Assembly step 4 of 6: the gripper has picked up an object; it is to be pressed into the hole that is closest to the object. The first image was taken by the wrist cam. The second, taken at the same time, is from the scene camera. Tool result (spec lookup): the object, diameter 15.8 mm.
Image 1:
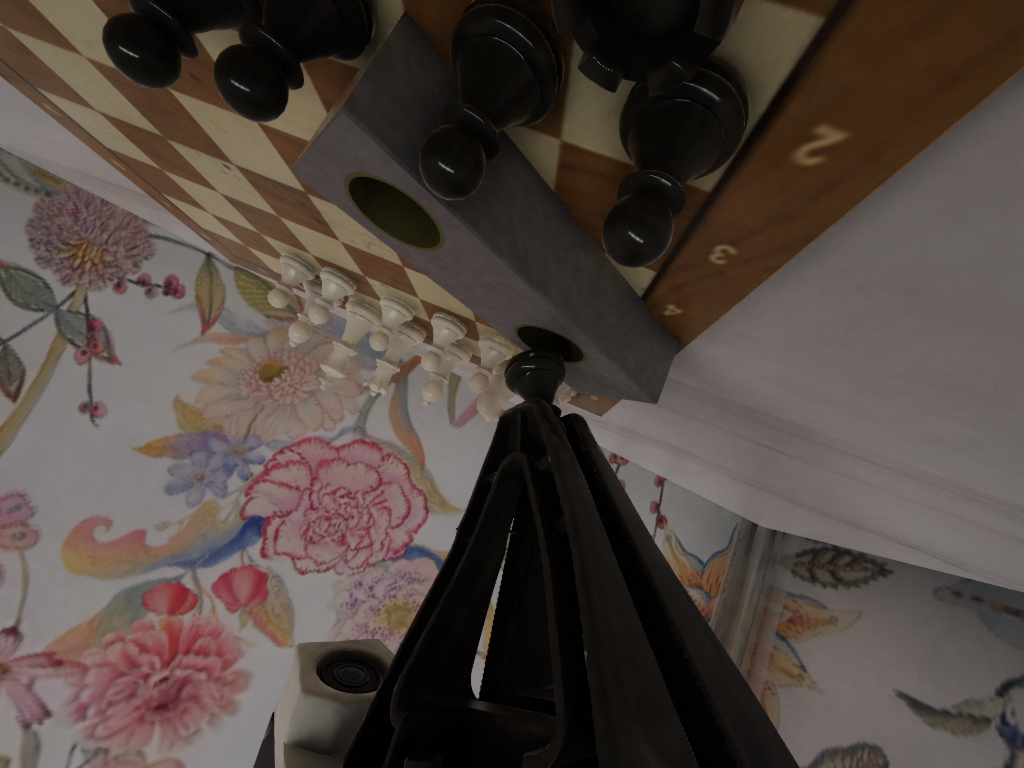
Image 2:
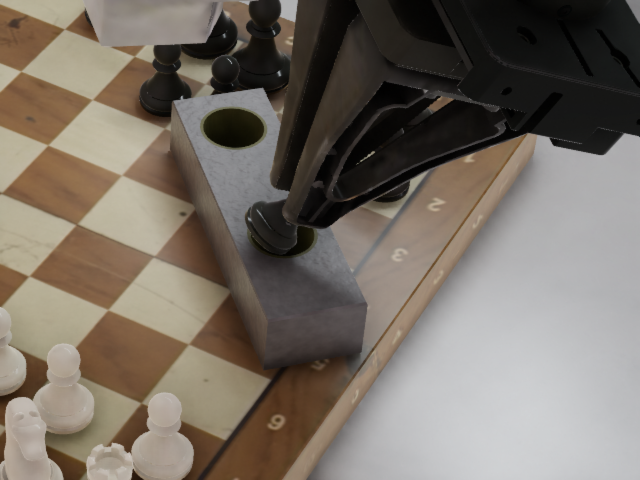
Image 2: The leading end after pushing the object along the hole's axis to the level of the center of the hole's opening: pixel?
(264, 245)

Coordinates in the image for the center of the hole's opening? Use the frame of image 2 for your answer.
(282, 234)

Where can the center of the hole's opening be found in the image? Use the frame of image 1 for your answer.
(549, 345)

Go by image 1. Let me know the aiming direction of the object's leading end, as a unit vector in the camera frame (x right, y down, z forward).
[-0.14, -0.82, 0.56]

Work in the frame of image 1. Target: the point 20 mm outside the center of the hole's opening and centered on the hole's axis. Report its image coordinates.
(517, 418)

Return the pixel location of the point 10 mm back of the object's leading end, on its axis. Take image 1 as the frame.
(540, 398)

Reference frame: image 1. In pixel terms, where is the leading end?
(533, 366)

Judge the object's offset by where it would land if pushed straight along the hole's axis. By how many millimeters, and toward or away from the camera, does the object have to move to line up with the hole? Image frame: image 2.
5.2 mm away from the camera.

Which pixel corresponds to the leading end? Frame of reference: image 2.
(265, 232)

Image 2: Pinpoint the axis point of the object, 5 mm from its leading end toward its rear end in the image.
(278, 221)

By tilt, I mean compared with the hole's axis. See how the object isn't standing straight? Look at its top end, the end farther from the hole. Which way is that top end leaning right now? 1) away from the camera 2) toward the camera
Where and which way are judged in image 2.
1

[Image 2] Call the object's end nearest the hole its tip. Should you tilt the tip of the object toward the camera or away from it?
away

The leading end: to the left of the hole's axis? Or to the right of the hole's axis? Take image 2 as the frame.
left

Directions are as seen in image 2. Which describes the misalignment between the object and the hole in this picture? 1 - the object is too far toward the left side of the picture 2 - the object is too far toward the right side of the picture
1

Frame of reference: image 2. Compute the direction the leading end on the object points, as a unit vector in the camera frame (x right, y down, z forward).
[-0.66, 0.60, 0.45]

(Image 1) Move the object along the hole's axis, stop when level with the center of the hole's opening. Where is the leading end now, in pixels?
(540, 350)

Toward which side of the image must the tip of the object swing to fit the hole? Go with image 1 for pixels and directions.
Right
